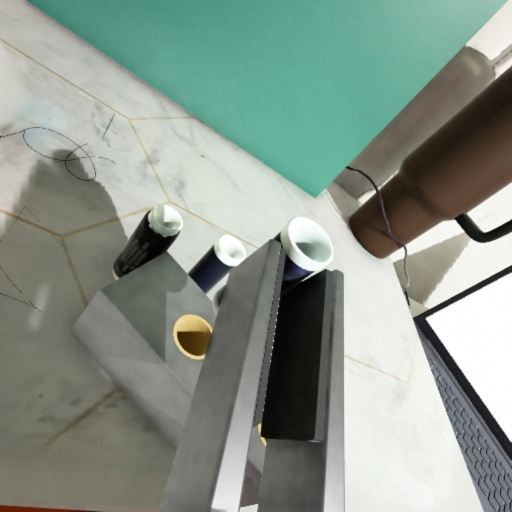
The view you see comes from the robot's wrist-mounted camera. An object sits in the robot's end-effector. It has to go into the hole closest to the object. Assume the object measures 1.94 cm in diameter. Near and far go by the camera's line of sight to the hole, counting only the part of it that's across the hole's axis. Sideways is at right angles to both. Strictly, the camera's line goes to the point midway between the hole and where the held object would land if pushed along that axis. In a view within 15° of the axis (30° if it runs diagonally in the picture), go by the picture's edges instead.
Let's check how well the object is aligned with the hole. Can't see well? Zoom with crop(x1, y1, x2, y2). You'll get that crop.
crop(130, 160, 380, 410)
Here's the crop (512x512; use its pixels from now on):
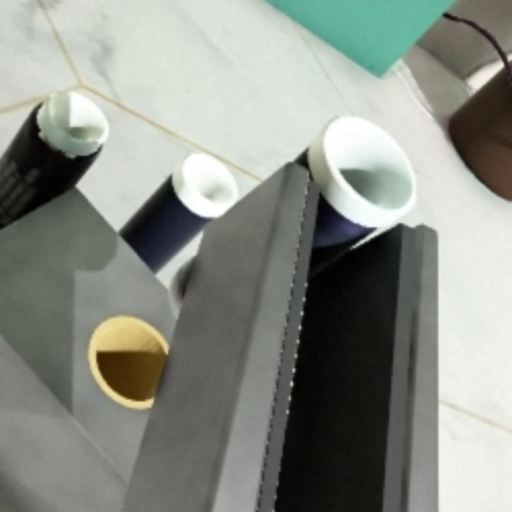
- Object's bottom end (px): (207, 301)
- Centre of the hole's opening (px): (133, 360)
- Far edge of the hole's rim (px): (158, 340)
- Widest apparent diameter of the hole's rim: 84 px
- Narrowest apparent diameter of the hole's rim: 67 px
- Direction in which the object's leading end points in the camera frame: [-0.52, 0.50, 0.70]
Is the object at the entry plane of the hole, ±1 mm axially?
No
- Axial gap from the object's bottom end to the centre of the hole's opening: 29.9 mm
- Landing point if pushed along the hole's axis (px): (138, 357)
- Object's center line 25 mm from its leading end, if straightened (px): (279, 243)
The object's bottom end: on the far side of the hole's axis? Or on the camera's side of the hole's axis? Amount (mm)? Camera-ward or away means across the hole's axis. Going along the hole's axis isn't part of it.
1.7 mm to the far side
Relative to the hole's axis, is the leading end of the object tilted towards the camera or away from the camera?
Away
